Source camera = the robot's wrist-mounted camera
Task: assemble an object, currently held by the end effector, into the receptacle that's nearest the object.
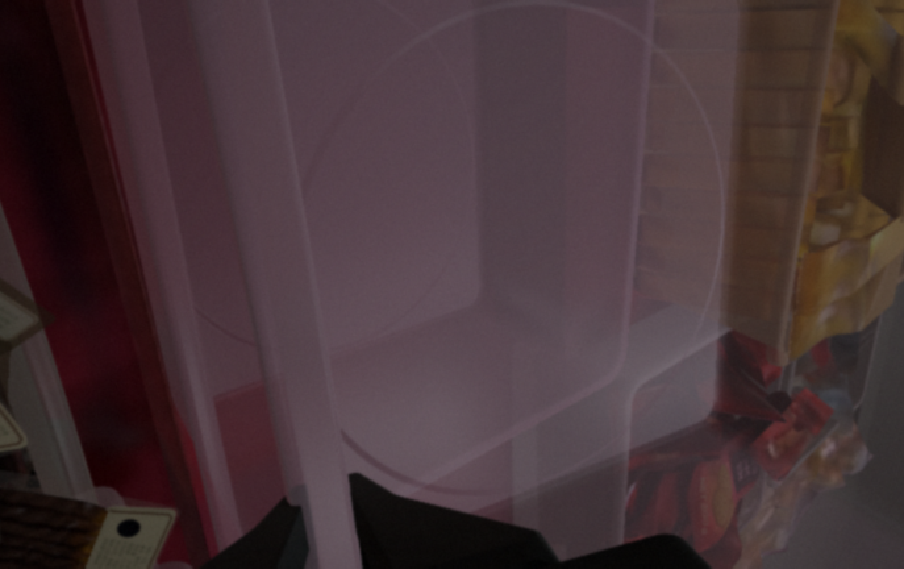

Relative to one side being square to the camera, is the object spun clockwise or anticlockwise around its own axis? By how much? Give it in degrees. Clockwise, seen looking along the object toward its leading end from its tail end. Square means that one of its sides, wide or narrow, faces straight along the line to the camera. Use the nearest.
Anticlockwise, 31°
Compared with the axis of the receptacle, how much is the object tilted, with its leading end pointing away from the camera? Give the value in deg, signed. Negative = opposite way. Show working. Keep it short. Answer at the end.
Leading end at (542, 269)
50 mm back along its center line: (606, 298)
If it were straight, that would be at (625, 297)
The difference has a component of 15.3 px nearer to the camera
At about 1.3 px/mm, that's 15.3 / 1.3 = 11.8 mm
Its tail end leans asin(11.8 / 50) = 14° that way, so its leading end points further from the camera
Answer: 14
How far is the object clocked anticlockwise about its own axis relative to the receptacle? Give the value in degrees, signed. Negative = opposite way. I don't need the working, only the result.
1
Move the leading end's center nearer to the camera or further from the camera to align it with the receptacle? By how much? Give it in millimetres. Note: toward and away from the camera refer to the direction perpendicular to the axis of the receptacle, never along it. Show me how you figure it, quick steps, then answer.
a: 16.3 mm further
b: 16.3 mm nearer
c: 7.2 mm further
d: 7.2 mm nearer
Leading end at (542, 269), receptacle at (469, 221)
Gap along the axis ≈ 43.5 mm
Pushed straight in, it lands at (483, 250)
Its miss has a component of 22.2 px further from the camera
Scale that way ≈ 1.36 px/mm
Offset = 22.2 / 1.36 = 16.3 mm
Answer: b
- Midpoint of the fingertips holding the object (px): (330, 503)
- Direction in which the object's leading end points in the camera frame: [-0.45, -0.26, 0.85]
